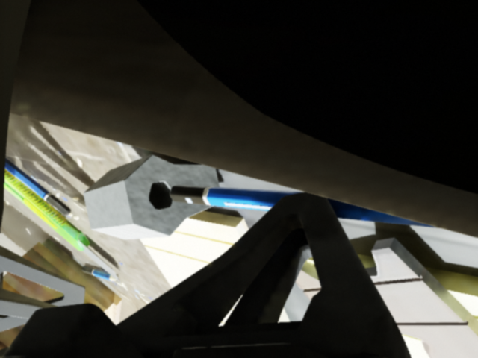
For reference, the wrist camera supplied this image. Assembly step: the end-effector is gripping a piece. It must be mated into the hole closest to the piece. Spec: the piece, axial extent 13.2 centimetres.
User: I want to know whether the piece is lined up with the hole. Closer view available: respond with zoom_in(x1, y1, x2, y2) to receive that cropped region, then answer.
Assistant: zoom_in(120, 140, 220, 240)
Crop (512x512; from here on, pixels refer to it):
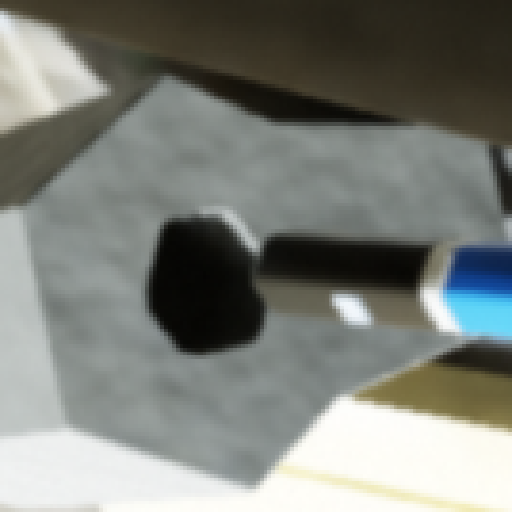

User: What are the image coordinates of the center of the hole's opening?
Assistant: (210, 282)

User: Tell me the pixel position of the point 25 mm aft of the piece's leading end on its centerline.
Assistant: (472, 286)

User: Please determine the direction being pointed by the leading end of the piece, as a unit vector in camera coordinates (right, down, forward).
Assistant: [-0.73, -0.03, 0.68]

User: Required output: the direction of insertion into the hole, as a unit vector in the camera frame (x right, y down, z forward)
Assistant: [-0.63, 0.13, 0.77]

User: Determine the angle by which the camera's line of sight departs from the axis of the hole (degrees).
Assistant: 30°

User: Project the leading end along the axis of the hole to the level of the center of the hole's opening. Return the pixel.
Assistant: (226, 281)

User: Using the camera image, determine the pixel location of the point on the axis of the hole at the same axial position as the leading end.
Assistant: (261, 271)

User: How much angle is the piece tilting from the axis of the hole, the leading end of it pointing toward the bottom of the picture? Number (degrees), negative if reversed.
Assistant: -10

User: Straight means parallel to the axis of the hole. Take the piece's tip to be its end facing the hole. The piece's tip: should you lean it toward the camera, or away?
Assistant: away

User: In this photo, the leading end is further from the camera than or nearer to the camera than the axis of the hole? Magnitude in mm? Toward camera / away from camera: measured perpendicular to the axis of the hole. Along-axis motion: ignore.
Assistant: further, 2 mm

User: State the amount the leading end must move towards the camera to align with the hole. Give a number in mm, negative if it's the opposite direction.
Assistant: +2
